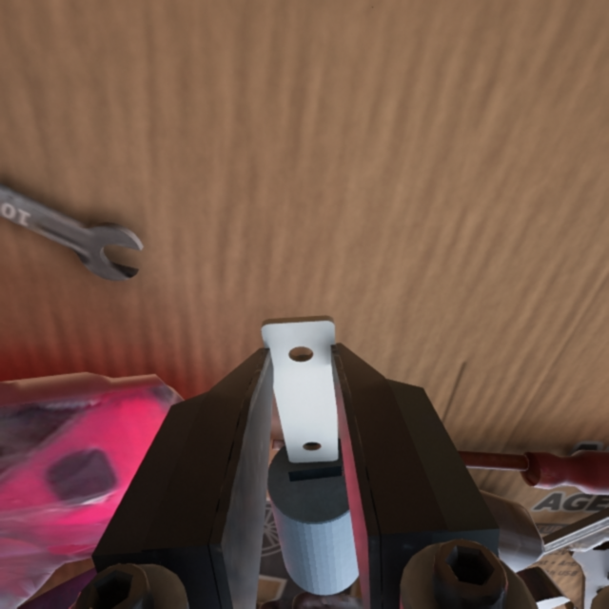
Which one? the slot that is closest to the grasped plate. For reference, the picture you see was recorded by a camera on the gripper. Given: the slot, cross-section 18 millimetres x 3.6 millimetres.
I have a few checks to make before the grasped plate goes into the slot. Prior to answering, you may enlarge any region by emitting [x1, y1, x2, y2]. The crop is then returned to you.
[230, 280, 480, 530]
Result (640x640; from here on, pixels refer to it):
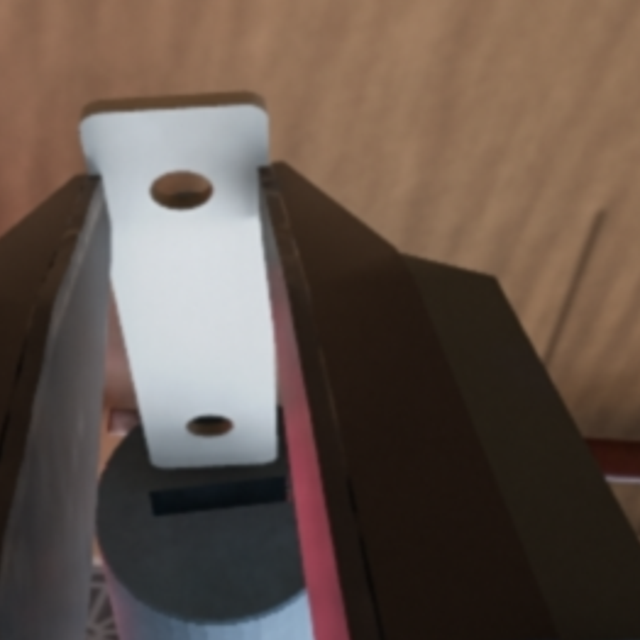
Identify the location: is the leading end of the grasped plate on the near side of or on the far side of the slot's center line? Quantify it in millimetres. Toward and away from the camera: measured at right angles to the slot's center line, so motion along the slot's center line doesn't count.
2.7 mm to the far side
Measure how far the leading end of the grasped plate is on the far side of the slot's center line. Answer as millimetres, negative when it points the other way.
2.7
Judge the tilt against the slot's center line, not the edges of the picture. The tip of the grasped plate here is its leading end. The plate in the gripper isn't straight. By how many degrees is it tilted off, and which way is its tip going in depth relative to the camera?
11°, tip away from the camera
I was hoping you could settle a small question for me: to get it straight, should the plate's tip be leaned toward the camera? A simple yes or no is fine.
Yes
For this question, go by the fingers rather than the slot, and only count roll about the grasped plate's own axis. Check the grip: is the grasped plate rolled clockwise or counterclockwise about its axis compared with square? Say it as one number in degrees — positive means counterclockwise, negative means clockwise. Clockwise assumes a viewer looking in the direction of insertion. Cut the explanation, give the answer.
-1
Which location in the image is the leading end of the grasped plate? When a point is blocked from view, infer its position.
(214,459)
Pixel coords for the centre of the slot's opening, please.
(219,496)
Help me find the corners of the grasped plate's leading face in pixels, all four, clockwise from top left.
(152,456), (275,450), (276,462), (152,468)
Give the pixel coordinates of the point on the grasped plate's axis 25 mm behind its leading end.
(202,361)
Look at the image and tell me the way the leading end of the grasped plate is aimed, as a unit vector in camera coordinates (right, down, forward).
[0.07, 0.70, 0.71]
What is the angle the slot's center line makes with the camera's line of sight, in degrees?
33
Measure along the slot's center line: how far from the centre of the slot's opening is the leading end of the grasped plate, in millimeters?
4.0 mm
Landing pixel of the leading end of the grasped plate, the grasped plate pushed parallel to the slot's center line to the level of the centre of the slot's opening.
(216,478)
